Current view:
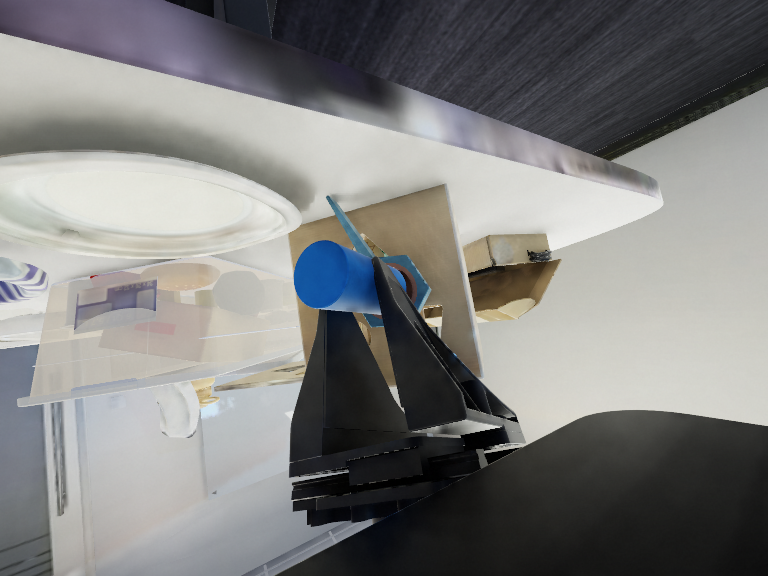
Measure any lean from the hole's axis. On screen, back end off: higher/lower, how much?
Higher, 4°
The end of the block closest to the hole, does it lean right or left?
It leans right.
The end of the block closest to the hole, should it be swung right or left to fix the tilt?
It should be swung left.
